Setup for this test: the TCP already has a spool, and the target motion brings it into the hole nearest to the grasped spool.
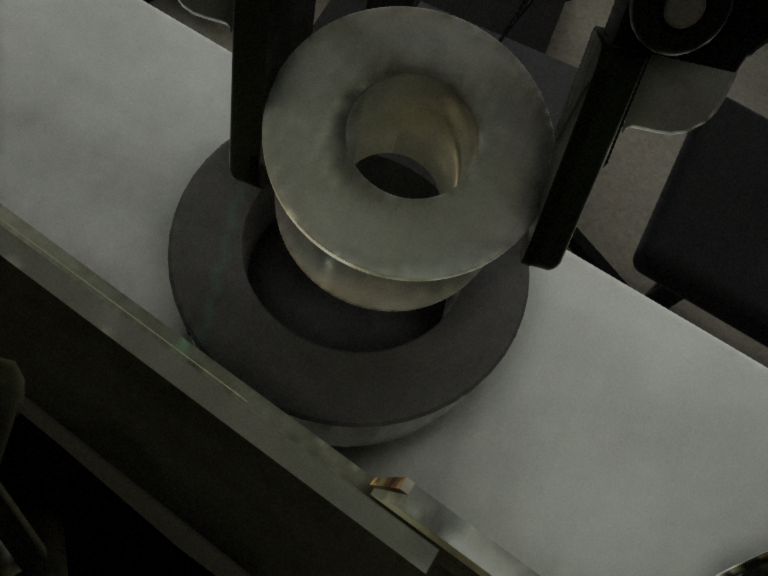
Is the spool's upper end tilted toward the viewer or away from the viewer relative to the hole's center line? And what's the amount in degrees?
toward, 12 degrees
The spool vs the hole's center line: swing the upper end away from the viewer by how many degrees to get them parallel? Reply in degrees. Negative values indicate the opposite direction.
12
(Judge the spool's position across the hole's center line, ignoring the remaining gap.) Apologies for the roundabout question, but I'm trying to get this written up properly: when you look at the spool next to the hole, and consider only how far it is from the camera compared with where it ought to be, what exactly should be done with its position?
Move it closer to the camera
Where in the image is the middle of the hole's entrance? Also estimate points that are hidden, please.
(357, 244)
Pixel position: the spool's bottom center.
(390, 200)
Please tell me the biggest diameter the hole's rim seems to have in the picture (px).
226 px
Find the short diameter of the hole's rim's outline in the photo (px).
197 px
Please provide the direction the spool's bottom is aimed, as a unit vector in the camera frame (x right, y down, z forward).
[-0.11, 0.21, 0.97]
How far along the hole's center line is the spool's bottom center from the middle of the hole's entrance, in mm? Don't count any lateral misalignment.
8 mm
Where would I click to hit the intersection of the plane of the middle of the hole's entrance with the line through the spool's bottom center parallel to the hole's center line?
(385, 217)
